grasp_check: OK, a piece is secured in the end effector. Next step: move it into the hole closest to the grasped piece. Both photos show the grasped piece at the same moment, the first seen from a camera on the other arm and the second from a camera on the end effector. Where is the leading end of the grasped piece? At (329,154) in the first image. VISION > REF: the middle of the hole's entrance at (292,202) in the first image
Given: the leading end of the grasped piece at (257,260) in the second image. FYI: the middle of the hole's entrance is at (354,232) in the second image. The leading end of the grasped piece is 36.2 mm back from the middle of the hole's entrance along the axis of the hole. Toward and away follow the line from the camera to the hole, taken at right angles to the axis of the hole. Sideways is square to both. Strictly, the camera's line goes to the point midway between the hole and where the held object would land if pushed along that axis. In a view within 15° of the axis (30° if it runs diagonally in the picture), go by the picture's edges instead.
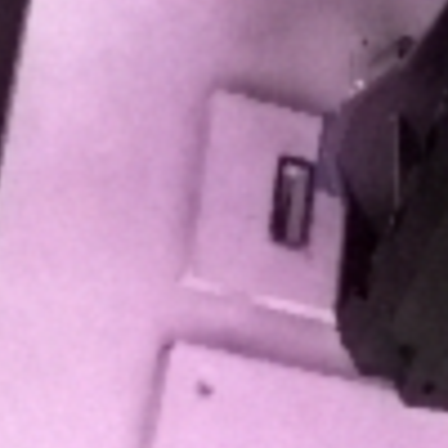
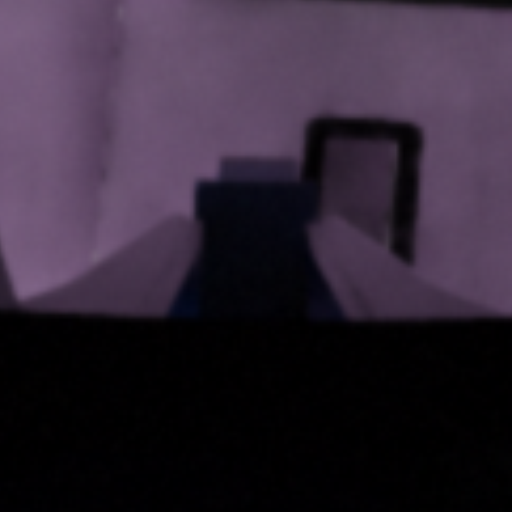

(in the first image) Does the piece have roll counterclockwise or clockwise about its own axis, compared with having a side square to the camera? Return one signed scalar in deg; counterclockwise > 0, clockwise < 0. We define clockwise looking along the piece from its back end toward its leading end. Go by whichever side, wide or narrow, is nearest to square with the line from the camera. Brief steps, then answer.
Across its leading end, its midline runs from (323,194) to (334,113)
Square to the camera, that would run from (332,194) to (326,113)
So it's rolled about 15° clockwise
Final answer: -15

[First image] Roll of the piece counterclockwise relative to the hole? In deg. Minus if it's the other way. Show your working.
Across its leading end, its midline runs from (323,194) to (334,113)
Matched to the hole, that would run from (321,193) to (337,114)
So it's rolled about 4° counterclockwise
Final answer: 4

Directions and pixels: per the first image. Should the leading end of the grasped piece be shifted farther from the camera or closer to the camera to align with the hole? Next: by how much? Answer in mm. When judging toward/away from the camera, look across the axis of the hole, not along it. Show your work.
Leading end at (329,154), hole at (292,202)
Gap along the axis ≈ 36.2 mm
Pushed straight in, it lands at (261,194)
Its miss has a component of 24.6 px closer to the camera
Scale that way ≈ 3.44 px/mm
Offset = 24.6 / 3.44 = 7.2 mm
Final answer: Farther, 7.2 mm

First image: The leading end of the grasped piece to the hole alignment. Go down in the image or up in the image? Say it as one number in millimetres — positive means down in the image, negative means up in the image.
5.7

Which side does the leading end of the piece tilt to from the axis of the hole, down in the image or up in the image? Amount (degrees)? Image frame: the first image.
Unclear from this view: somewhere between 21° up and 7° down. I'd look again from closer, or from another side.

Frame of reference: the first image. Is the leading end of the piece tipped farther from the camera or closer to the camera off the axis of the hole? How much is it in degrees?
Hard to tell from this view: probably between 5° closer and 23° farther. I'd look again from closer, or from another side.
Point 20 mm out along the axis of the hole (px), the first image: (330,181)
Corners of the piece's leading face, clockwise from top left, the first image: (323,111), (346,116), (335,196), (311,192)
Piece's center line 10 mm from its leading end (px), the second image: (255,300)
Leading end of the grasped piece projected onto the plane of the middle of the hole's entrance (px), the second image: (260,225)

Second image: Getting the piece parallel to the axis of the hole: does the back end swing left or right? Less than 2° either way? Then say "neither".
neither
